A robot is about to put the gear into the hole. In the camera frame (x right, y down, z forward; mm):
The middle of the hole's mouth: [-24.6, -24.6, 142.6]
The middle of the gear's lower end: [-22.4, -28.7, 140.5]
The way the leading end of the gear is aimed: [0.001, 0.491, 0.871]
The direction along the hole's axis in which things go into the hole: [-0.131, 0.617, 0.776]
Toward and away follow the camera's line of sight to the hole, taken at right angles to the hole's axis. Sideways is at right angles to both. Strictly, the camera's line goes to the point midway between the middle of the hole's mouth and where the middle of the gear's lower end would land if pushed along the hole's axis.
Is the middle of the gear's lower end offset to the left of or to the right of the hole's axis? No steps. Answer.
right
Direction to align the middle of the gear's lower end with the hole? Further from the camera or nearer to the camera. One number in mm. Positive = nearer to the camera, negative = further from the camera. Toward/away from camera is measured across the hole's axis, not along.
1.8
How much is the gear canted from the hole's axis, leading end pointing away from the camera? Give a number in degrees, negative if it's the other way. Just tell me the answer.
8
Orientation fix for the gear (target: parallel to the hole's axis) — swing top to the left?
no
